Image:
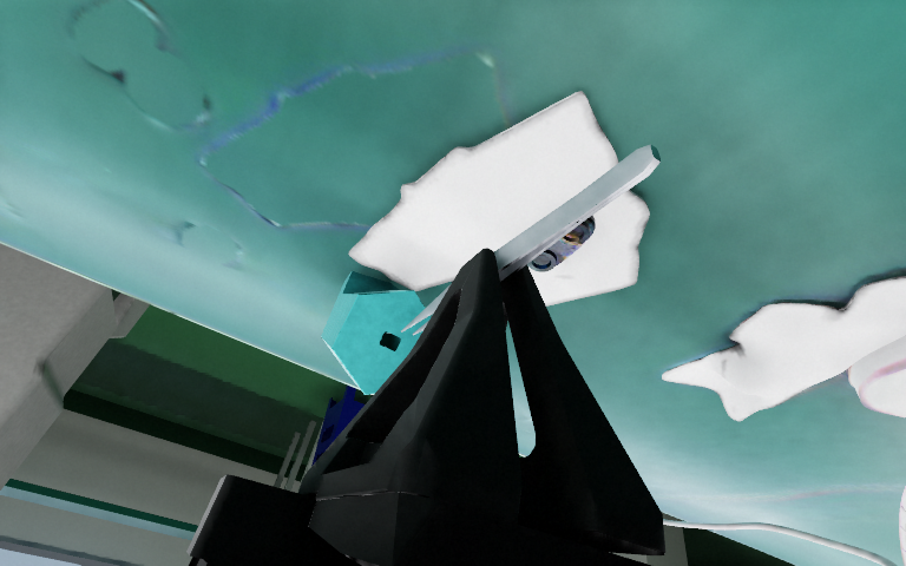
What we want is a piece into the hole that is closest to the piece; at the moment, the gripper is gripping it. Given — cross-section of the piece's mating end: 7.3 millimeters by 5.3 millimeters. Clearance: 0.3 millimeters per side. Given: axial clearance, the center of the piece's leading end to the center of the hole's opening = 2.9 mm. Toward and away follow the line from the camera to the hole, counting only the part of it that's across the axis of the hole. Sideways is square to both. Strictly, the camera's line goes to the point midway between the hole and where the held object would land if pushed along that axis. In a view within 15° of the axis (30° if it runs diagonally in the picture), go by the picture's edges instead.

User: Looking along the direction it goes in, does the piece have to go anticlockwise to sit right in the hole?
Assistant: No
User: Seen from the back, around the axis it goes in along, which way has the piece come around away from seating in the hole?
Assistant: Counterclockwise
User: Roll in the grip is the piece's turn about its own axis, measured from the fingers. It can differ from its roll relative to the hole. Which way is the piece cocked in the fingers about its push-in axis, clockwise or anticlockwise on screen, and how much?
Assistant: anticlockwise, 9°
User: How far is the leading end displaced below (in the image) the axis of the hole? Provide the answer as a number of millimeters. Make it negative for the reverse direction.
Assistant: -5.6
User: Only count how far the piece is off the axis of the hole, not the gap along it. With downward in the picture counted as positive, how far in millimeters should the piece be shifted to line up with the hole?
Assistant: +5.6 mm
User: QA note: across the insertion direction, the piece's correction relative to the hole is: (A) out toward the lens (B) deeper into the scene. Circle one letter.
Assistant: A
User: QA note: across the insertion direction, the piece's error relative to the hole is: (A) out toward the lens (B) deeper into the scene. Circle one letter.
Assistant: B
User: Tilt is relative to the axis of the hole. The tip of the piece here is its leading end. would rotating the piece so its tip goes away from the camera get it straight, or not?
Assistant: yes
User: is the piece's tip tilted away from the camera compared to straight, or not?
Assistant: no
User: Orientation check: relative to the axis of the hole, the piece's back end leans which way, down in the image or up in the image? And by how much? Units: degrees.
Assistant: Up, 26 deg
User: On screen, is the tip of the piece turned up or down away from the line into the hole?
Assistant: down
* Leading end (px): (407, 333)
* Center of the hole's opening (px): (390, 341)
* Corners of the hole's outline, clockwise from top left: (384, 330), (402, 338), (395, 352), (378, 344)
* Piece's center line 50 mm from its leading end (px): (476, 282)
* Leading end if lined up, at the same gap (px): (392, 342)
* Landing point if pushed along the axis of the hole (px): (405, 332)
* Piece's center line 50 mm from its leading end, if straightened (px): (453, 347)
